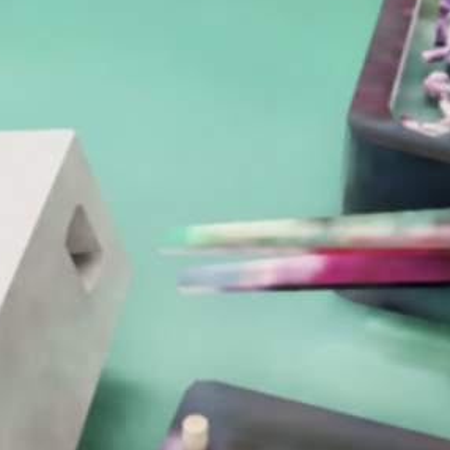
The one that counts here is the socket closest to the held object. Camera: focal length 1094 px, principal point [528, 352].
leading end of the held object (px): [170, 261]
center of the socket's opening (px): [84, 248]
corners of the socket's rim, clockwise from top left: [79, 198], [104, 256], [89, 298], [62, 240]
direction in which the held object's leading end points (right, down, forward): [-1.00, 0.05, 0.03]
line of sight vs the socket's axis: 67°
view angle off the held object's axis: 71°
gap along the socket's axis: 12 mm
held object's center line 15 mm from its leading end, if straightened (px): [296, 257]
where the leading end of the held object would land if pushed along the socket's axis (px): [68, 265]
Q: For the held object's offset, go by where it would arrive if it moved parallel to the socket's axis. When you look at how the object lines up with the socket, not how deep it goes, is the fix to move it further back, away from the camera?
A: Yes
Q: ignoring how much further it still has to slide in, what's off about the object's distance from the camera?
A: it's too close
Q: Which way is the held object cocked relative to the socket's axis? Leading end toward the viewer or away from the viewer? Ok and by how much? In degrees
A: 1° away
